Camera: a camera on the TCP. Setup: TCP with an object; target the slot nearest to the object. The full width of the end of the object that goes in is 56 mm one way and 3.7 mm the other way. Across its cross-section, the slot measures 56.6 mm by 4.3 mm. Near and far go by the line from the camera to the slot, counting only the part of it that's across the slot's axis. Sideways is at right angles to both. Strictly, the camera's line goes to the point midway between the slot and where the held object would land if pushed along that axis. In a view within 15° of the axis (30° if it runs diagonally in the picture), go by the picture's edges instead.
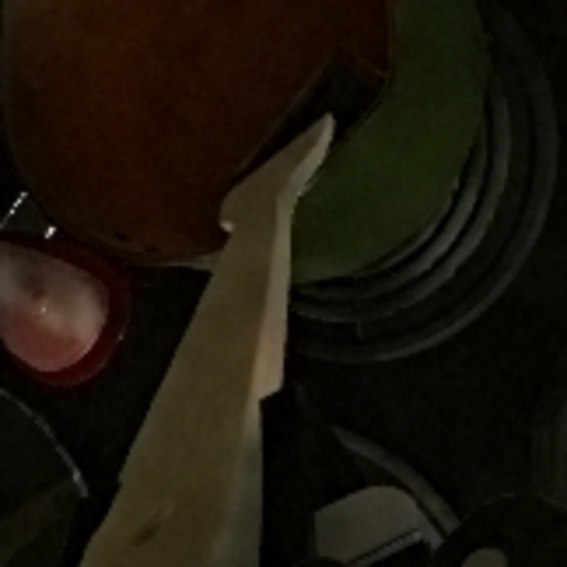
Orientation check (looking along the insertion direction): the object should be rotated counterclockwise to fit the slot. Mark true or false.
True
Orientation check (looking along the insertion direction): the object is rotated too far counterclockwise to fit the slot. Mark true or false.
False
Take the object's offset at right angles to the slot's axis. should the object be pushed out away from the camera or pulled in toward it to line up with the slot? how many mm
pushed out away from the camera, 4.5 mm
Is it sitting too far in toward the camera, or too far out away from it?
Too far in toward the camera
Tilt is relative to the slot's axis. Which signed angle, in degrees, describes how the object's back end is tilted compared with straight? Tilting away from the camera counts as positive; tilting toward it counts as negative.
-10°
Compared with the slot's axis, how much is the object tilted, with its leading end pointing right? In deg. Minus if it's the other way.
-1
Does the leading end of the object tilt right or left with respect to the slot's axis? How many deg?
Left, 1 degree
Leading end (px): (281, 153)
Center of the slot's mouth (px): (291, 129)
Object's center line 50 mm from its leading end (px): (274, 175)
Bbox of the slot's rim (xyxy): [253, 82, 331, 173]
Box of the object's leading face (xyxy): [237, 116, 326, 188]
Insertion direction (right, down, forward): [0.11, -0.43, 0.90]
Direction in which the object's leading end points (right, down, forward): [0.03, -0.28, 0.96]
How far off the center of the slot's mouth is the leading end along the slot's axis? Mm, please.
Hard to tell at this size: roughly 37 to 80 mm. A closer look would settle it.
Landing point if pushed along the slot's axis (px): (294, 120)
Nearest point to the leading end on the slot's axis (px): (278, 162)
